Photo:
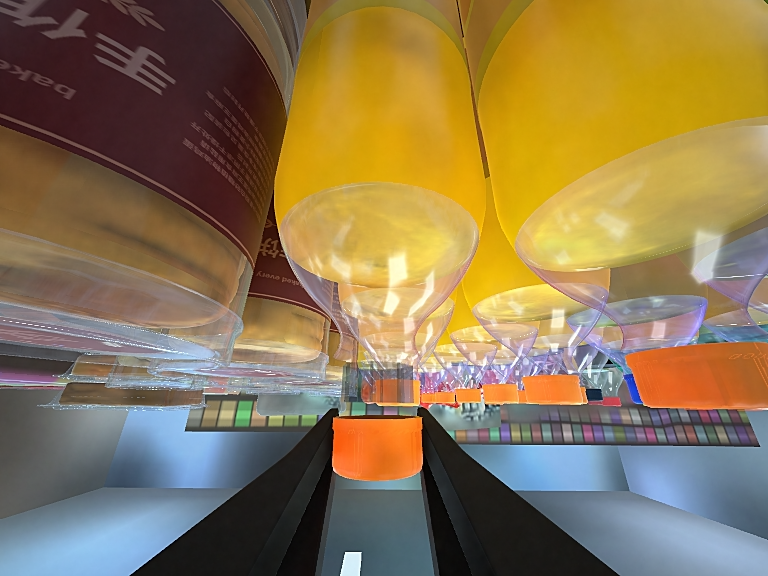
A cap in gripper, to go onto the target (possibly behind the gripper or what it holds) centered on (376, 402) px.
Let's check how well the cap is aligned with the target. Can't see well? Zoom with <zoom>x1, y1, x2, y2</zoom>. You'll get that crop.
<zoom>290, 360, 430, 500</zoom>
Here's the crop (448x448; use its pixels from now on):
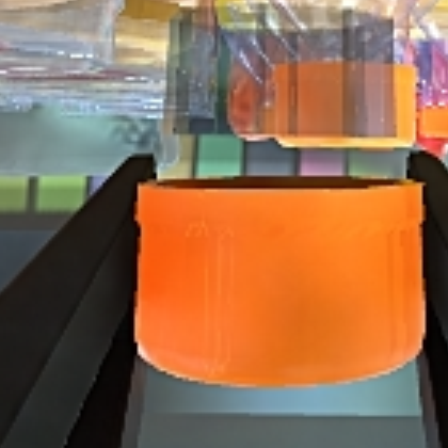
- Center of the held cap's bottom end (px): (281,182)
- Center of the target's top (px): (277,136)
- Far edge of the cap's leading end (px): (280,175)
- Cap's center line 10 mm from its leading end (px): (280,285)
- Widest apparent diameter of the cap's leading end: 286 px
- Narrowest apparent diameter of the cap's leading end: 16 px
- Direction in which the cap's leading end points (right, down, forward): [0.00, -0.92, 0.38]
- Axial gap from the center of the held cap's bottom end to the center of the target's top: 4.7 mm
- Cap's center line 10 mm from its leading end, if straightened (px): (279,285)
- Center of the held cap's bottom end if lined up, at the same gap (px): (276,183)
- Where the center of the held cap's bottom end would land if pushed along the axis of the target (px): (281,136)
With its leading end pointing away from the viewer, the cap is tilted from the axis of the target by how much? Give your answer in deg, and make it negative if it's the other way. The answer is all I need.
0
